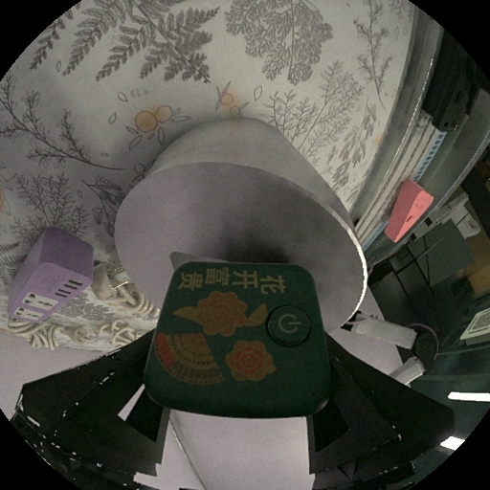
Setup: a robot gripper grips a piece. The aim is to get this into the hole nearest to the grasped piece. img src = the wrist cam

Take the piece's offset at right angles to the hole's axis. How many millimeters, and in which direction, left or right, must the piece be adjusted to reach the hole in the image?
8.9 mm, left

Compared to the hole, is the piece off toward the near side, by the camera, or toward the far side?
Toward the near side, 12.7 mm.

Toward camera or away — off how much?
12.7 mm toward the camera.

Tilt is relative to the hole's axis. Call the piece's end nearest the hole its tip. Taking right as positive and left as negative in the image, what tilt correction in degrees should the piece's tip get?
10°

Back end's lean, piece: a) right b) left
a
